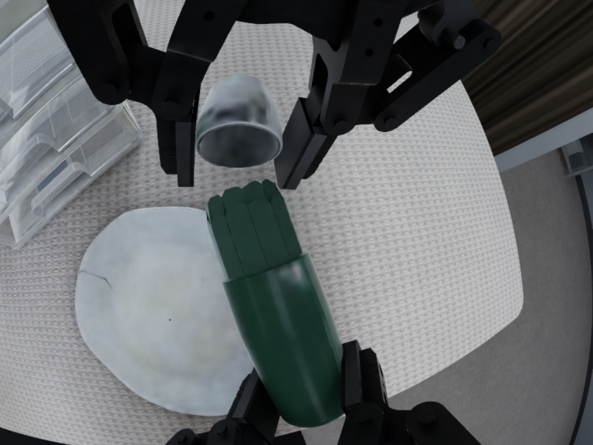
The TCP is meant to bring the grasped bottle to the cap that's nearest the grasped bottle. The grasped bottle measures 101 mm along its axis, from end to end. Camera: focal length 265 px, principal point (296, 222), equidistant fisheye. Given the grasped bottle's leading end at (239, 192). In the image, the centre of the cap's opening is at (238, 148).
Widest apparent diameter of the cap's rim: 78 px
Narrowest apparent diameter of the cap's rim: 42 px
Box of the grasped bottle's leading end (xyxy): [205, 178, 274, 205]
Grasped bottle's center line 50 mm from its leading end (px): (280, 309)
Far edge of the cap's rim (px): (238, 167)
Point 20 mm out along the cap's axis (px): (239, 190)
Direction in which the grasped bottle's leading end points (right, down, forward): [-0.33, -0.94, 0.04]
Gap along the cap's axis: 21 mm
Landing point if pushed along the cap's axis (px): (239, 149)
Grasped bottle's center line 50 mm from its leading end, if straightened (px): (247, 320)

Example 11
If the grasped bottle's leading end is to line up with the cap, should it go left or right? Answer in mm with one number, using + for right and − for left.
0

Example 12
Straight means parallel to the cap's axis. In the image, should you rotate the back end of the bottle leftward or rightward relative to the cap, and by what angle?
Leftward, 16°

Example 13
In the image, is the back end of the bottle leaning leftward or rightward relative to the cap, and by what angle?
Rightward, 16°

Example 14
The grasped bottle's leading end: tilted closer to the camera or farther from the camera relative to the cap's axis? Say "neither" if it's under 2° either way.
Closer

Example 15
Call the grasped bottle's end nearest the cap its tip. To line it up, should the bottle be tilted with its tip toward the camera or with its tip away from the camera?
Tilt it 10° with its tip away from the camera.
